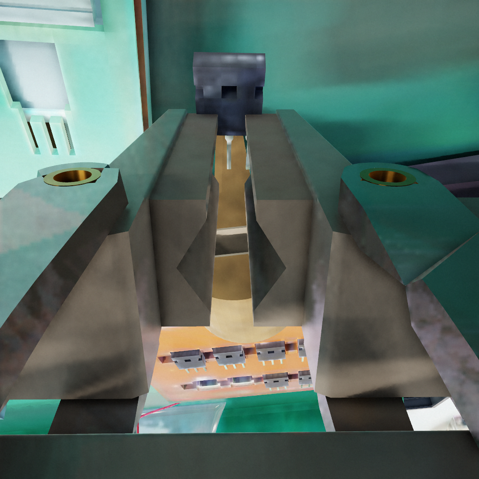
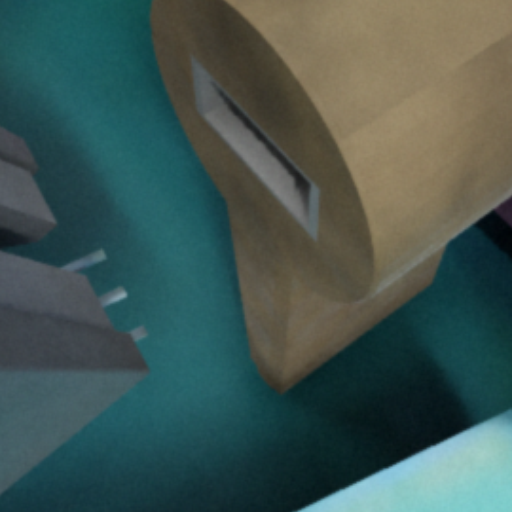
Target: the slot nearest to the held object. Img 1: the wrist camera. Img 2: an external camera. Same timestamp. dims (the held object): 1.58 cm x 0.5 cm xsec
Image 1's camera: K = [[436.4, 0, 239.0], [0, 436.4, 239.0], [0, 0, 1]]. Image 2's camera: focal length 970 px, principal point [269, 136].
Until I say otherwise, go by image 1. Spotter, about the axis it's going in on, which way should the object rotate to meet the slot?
Counterclockwise

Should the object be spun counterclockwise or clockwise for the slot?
Counterclockwise

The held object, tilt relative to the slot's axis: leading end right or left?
left

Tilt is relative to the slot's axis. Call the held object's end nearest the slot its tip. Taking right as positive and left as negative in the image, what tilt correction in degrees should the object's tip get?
7°

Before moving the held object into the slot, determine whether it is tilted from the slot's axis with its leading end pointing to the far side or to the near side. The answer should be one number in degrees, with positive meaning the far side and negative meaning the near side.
+4

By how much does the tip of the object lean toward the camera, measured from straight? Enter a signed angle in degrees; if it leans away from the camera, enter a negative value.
-4°

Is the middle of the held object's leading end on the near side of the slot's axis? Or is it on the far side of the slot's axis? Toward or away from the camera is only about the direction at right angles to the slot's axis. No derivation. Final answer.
far side

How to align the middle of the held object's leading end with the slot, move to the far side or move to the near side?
near side

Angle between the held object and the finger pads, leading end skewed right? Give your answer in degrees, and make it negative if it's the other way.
-1

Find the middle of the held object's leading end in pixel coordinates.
[228, 168]

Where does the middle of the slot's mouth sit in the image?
[236, 240]

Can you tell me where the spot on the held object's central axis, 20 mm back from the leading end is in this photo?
[229, 116]

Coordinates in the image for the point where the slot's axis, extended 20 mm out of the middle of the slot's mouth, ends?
[229, 200]

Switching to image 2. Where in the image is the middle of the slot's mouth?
[252, 147]

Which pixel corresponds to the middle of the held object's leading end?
[124, 291]

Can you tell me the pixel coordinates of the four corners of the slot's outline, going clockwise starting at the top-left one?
[198, 65], [310, 183], [308, 230], [203, 115]

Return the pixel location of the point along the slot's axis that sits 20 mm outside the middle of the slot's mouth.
[96, 243]

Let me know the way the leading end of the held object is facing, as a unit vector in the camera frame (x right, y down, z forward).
[0.86, -0.38, 0.34]

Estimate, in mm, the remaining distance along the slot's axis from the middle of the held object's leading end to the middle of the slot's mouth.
18 mm

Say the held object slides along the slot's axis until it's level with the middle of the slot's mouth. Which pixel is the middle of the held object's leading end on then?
[253, 207]

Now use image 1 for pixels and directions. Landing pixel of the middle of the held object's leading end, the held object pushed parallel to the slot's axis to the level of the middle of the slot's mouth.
[235, 206]

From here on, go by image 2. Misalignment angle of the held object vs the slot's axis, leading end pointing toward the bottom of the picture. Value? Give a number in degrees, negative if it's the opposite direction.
+8

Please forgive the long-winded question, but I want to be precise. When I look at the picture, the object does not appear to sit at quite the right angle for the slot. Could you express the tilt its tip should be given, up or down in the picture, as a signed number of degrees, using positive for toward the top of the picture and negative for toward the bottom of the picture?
+8°

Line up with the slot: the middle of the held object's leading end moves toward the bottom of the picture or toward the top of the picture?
up
